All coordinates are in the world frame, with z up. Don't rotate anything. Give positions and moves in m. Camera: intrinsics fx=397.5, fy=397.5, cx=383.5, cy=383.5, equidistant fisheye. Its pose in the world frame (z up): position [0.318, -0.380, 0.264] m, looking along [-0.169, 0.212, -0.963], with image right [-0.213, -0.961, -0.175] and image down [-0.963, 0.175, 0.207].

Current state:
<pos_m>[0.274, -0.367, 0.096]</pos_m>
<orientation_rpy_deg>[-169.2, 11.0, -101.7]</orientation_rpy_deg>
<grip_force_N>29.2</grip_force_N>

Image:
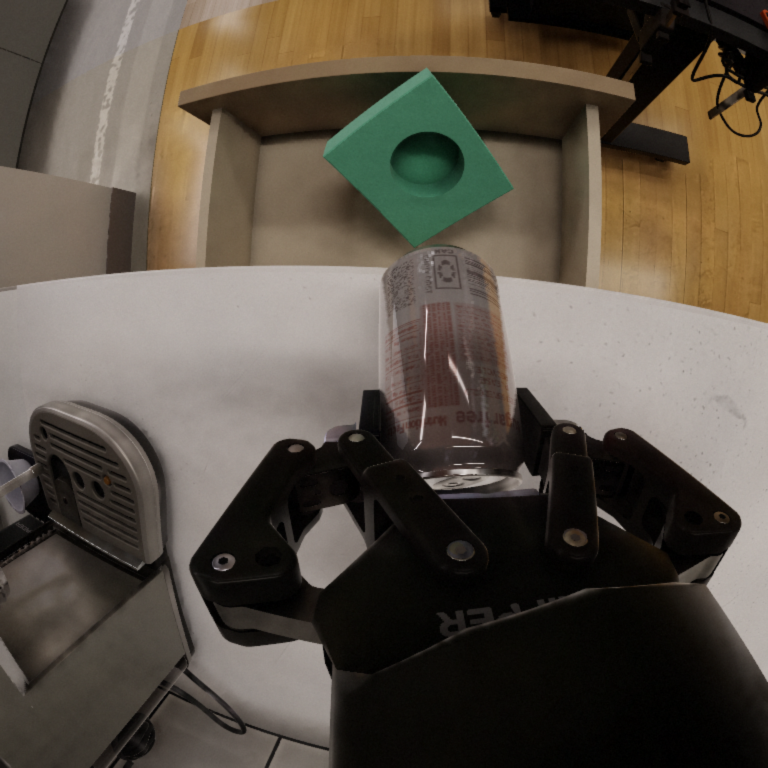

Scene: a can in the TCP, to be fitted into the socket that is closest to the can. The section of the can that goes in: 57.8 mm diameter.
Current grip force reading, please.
29.2 N
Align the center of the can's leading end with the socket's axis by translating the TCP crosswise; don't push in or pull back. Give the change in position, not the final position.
[-0.003, -0.010, -0.003]
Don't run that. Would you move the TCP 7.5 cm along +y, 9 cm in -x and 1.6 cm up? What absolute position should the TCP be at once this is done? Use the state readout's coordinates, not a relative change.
[0.184, -0.292, 0.112]
